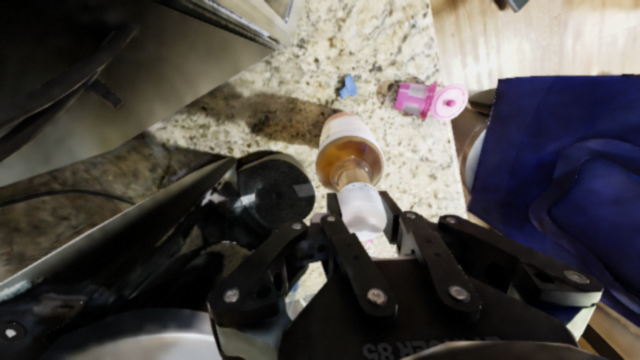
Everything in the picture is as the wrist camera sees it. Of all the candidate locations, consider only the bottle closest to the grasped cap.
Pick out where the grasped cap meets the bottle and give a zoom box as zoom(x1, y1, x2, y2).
zoom(310, 150, 410, 250)
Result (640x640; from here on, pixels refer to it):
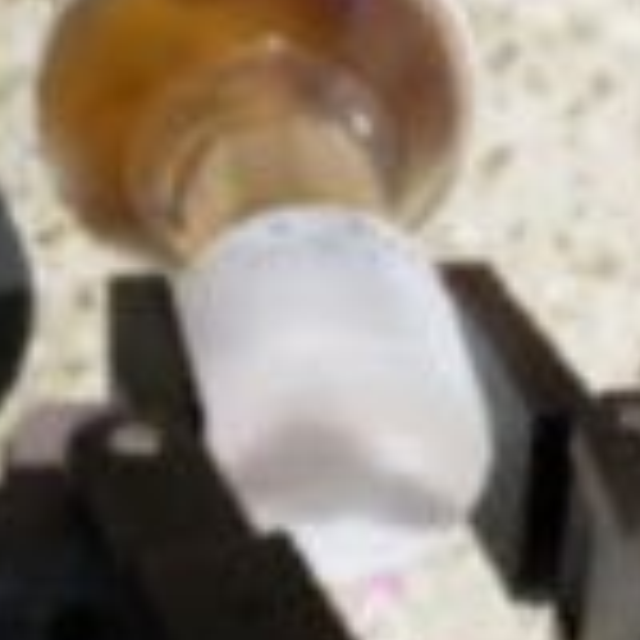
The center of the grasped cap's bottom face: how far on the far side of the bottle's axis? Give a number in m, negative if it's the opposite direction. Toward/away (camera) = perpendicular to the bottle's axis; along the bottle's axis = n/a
0.0004
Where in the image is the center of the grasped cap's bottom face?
(307, 324)
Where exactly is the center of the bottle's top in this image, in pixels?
(299, 290)
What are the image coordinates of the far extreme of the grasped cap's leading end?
(327, 432)
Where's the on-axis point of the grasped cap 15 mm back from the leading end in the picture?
(323, 408)
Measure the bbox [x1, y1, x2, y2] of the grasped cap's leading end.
[170, 204, 446, 433]
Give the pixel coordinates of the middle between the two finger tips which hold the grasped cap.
(289, 343)
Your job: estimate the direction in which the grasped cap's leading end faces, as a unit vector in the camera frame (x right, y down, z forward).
[0.03, -0.49, 0.87]
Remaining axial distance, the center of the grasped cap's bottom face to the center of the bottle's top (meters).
0.0074 m
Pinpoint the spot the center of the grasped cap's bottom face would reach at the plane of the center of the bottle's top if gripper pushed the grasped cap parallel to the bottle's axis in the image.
(300, 292)
